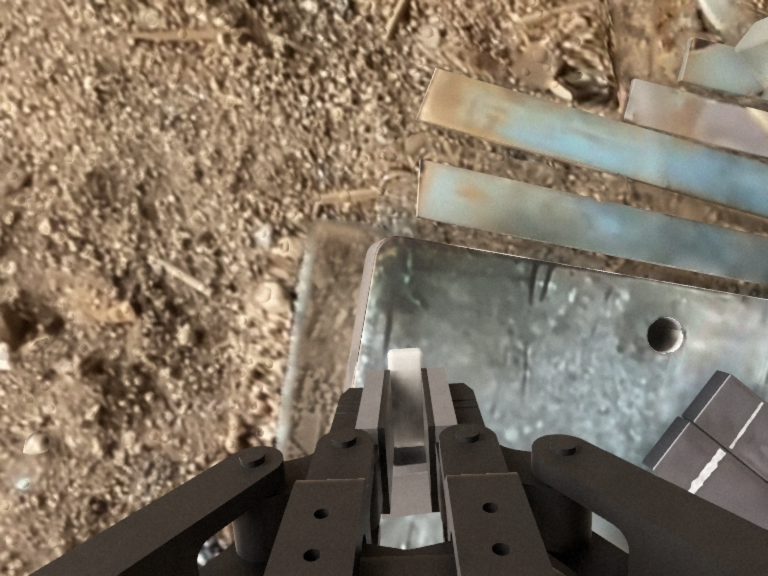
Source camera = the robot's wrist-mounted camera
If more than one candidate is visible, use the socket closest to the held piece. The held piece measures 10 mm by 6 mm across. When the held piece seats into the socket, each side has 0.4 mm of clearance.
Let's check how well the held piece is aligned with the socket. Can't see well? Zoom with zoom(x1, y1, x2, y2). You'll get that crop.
zoom(310, 320, 500, 510)
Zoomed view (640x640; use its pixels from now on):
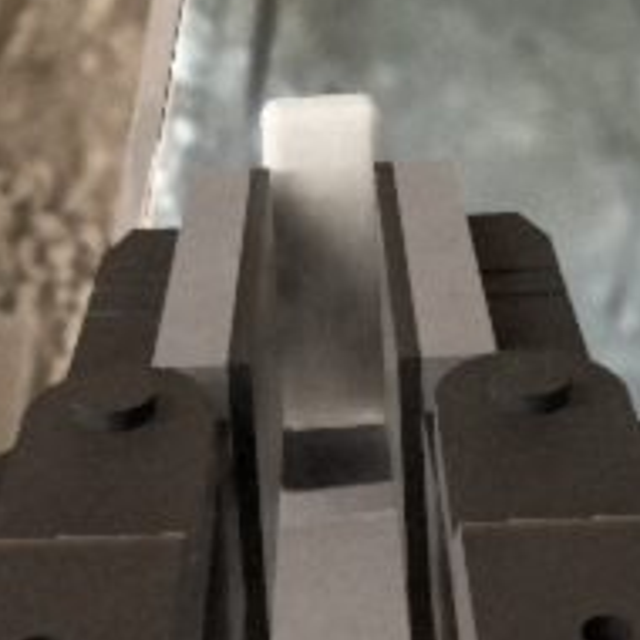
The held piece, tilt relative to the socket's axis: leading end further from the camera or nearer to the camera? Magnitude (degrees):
27 degrees nearer
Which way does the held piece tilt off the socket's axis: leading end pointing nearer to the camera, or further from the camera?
nearer
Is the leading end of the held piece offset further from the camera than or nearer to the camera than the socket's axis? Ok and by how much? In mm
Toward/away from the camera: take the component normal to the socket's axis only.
2.6 mm nearer
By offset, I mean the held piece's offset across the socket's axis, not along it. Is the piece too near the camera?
Yes
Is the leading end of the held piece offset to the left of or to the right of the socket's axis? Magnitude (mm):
0.4 mm right
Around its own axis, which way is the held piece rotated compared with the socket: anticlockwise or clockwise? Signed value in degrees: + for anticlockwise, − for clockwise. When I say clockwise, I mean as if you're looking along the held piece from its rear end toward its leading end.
-1
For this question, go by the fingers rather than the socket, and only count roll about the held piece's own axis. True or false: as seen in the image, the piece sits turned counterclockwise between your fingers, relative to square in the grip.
True
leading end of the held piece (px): [337, 419]
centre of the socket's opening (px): [335, 454]
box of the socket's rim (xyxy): [270, 417, 401, 492]
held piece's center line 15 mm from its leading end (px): [328, 249]
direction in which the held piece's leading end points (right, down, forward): [0.06, 0.99, 0.10]
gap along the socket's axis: 7.6 mm
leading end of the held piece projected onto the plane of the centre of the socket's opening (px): [340, 477]
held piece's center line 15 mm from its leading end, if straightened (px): [331, 293]
